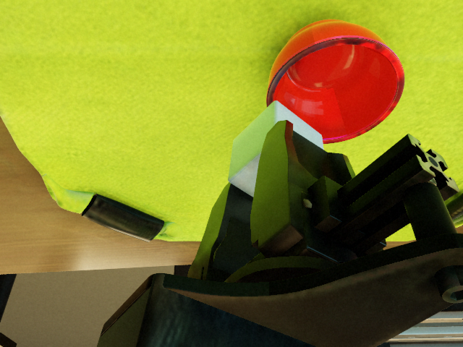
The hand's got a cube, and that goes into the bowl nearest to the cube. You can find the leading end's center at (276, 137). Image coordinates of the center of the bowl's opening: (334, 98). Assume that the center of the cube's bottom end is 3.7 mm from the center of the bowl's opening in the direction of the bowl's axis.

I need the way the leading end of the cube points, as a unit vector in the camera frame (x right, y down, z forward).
[0.09, -0.67, 0.74]
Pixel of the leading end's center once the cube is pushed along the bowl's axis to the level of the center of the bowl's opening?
(275, 129)
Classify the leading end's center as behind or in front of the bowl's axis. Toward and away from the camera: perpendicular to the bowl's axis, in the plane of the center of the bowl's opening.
Behind
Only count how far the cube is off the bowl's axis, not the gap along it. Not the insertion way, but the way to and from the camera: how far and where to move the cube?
9 mm closer to the camera
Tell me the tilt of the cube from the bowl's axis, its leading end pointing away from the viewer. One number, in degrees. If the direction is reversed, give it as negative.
10
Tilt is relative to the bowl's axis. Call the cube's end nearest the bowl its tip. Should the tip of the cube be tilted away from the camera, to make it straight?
No
